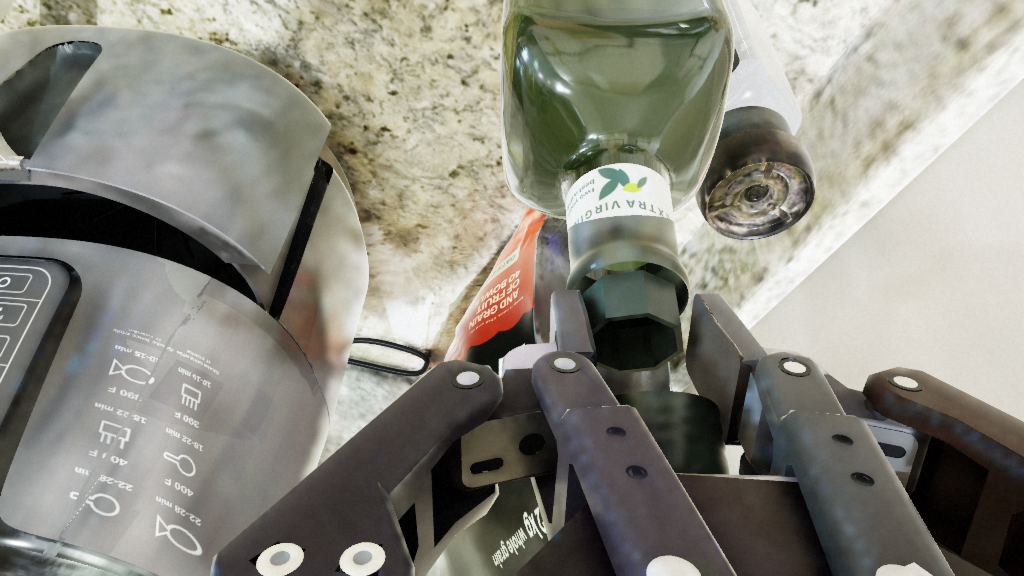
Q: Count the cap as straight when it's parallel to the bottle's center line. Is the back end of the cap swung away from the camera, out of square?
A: Yes
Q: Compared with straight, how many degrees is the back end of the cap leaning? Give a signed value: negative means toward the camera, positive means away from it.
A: +11°
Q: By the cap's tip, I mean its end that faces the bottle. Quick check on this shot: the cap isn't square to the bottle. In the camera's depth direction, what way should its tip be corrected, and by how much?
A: Away from the camera, 11°
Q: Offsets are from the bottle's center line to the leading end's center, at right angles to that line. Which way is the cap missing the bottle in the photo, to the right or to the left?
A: It's missing it to the right.
